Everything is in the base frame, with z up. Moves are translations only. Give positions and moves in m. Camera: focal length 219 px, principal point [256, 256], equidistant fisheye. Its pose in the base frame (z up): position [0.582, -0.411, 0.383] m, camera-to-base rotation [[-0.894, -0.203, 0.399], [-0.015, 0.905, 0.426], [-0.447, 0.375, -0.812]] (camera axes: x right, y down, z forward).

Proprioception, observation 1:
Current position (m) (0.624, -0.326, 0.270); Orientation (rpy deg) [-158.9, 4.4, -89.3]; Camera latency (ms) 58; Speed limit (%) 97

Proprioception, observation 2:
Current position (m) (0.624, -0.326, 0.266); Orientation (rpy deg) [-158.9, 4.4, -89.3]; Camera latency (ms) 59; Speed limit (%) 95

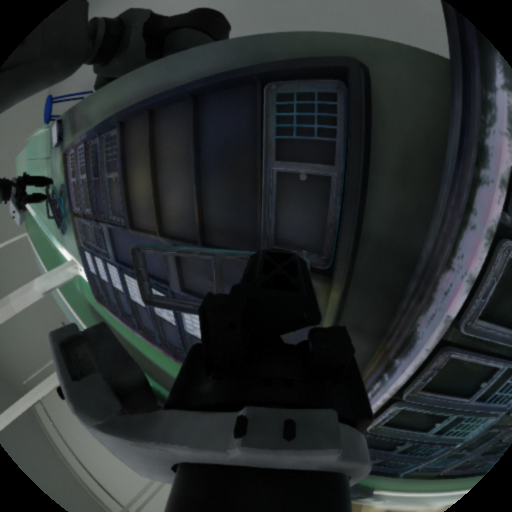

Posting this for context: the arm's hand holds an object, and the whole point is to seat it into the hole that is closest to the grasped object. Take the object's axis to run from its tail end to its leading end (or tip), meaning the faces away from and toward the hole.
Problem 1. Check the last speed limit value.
95%

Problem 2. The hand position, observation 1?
(0.624, -0.326, 0.270)

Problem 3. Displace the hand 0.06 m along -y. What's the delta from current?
(0.000, -0.060, 0.000)
